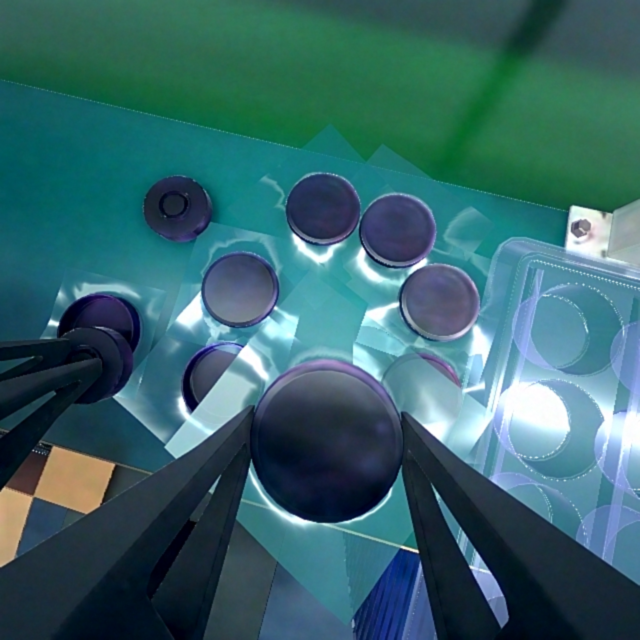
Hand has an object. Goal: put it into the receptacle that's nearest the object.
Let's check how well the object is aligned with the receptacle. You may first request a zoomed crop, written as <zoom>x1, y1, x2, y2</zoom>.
<zoom>0, 260, 250, 510</zoom>
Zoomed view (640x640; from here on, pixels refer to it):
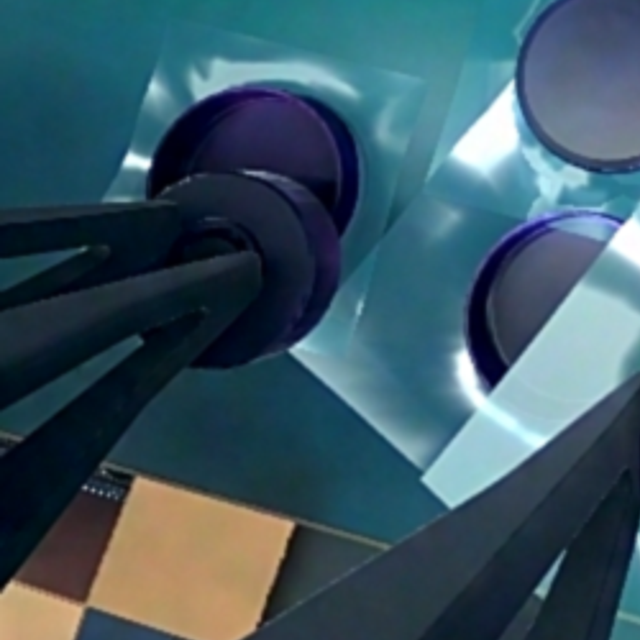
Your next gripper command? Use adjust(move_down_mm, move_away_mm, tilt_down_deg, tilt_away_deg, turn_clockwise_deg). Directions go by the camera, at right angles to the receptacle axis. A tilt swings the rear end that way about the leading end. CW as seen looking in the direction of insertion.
adjust(-24.9, 11.8, -1, 0, 0)
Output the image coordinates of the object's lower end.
(254, 265)
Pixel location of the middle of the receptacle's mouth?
(243, 182)
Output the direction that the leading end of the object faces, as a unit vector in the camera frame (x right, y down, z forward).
[0.01, 0.08, 1.00]
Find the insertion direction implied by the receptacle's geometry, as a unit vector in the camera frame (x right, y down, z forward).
[0.01, 0.10, 1.00]
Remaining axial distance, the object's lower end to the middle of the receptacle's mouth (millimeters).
6.7 mm
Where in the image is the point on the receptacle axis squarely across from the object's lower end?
(221, 181)
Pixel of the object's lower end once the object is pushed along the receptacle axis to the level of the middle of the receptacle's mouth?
(275, 263)
